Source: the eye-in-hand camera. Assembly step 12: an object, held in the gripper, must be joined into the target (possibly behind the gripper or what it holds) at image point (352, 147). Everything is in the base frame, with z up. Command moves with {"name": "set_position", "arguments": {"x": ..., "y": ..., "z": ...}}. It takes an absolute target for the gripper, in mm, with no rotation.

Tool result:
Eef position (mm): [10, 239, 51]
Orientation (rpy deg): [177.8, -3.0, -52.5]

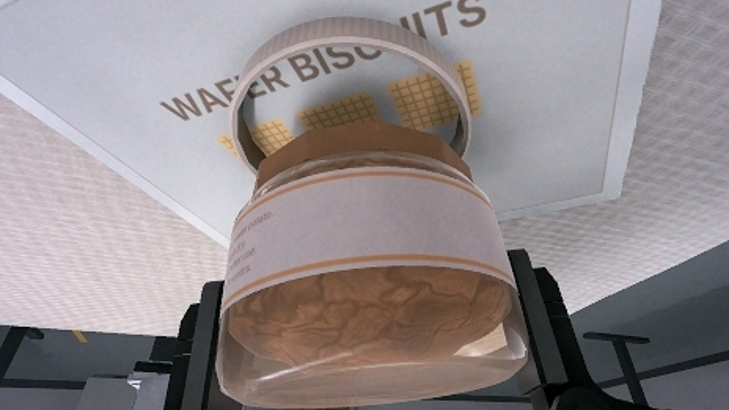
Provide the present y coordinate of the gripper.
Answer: 239
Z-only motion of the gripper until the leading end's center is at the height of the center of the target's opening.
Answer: {"name": "set_position", "arguments": {"x": 10, "y": 239, "z": 37}}
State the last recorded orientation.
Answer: [177.8, -3.0, -52.5]
